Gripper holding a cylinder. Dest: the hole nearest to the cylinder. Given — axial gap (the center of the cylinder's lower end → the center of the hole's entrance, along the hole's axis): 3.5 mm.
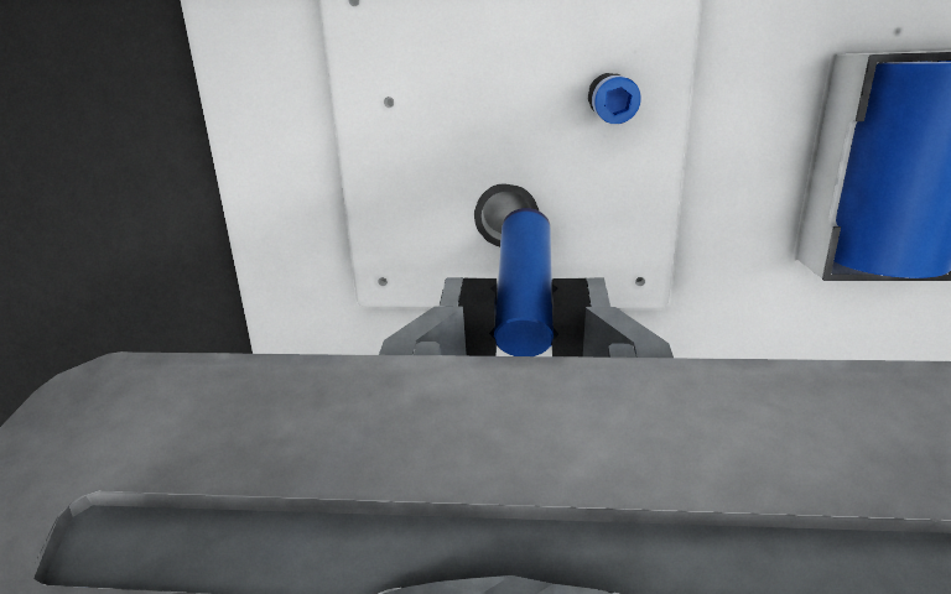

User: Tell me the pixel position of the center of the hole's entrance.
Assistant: (506, 216)

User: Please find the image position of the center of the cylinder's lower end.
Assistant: (526, 227)

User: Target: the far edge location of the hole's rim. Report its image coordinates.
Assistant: (505, 241)

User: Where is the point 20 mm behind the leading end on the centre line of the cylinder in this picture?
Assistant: (525, 266)

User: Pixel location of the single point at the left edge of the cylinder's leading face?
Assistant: (501, 226)

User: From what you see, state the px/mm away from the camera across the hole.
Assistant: 2.9

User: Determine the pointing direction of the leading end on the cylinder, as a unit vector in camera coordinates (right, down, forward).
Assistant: [0.08, -0.68, 0.73]

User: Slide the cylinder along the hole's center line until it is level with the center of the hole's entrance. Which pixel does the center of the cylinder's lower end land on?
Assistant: (526, 224)

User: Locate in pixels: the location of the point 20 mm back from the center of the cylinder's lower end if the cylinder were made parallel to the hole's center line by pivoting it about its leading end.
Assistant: (525, 245)

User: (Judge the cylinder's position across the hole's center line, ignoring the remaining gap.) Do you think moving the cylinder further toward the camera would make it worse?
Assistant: No

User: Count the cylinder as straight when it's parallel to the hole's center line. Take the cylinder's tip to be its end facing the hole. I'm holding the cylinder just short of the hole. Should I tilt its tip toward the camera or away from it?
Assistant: Away from the camera.

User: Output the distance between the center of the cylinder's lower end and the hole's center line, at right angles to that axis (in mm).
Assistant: 7 mm
